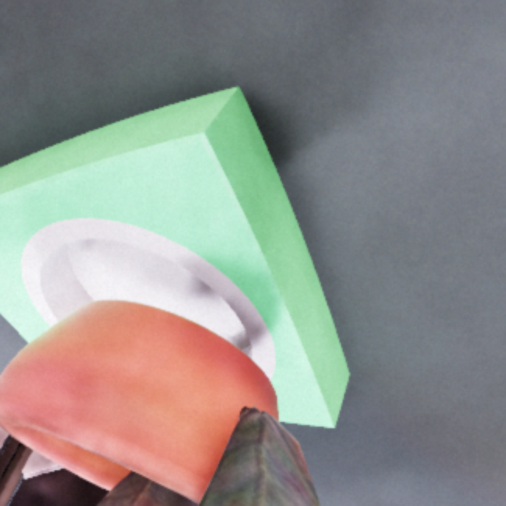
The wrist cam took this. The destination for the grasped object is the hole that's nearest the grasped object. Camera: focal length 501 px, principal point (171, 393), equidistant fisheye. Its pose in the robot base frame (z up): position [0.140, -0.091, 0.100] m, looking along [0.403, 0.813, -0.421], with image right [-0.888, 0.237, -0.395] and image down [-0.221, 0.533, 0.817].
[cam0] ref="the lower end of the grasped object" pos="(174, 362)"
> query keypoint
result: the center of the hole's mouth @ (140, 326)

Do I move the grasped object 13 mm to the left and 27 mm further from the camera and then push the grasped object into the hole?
Not yet. Tilt the grasped object's back end 7° nearer to the camera, pivoting on its leading end. Then make that move, and slide it straight in.
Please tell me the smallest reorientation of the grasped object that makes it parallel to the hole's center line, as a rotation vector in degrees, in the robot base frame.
[7, -2, 0]
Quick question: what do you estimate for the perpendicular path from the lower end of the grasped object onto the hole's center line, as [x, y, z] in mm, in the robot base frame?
[24.7, 16.2, 0.0]
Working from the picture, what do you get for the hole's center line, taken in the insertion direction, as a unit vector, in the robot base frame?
[0.00, 0.00, -1.00]
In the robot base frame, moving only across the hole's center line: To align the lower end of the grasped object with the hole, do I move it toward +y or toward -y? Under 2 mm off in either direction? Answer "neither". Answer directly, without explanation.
+y
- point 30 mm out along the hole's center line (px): (95, 407)
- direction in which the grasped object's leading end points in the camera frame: [0.40, -0.86, 0.30]
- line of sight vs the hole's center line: 60°
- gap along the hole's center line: 20 mm
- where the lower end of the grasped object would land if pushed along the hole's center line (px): (203, 303)
